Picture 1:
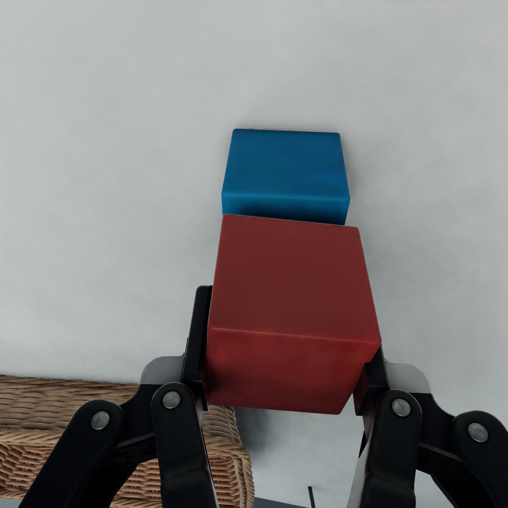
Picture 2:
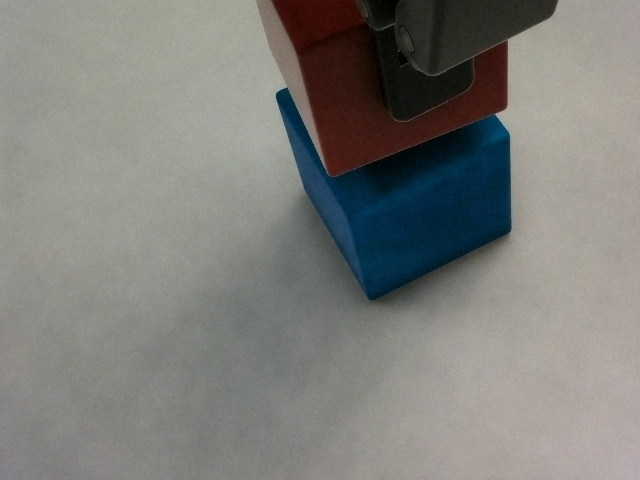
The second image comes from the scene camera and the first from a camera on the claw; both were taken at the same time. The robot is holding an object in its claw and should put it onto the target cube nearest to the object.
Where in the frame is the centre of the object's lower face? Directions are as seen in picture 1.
(281, 264)

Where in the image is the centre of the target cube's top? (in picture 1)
(281, 242)

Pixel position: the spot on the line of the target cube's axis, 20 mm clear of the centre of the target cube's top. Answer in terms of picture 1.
(281, 278)

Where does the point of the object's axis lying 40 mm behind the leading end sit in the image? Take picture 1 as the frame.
(282, 352)

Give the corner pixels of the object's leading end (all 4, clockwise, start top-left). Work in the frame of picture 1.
(222, 211), (359, 225), (328, 307), (217, 297)

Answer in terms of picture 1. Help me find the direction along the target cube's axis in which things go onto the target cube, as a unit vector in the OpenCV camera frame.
[0.06, -0.72, 0.69]

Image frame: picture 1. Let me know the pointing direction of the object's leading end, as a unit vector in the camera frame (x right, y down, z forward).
[0.04, -0.72, 0.70]

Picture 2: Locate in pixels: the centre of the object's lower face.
(384, 78)

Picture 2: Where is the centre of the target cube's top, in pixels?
(387, 111)

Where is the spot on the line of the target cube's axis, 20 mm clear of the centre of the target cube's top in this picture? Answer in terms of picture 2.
(379, 63)

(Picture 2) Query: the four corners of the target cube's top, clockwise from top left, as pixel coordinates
(272, 91), (424, 19), (512, 133), (346, 214)

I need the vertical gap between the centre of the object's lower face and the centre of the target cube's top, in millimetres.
13.5 mm

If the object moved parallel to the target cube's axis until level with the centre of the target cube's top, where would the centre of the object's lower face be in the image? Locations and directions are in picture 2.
(389, 110)

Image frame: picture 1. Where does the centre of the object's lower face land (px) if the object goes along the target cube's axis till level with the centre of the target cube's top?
(282, 241)

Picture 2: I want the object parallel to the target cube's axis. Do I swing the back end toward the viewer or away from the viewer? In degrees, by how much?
Away, 1 degree

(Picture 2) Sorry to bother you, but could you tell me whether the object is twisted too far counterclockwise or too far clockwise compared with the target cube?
Clockwise

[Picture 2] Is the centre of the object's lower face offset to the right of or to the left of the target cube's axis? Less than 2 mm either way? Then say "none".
none

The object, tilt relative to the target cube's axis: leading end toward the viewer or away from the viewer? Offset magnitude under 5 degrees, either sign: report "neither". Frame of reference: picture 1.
neither
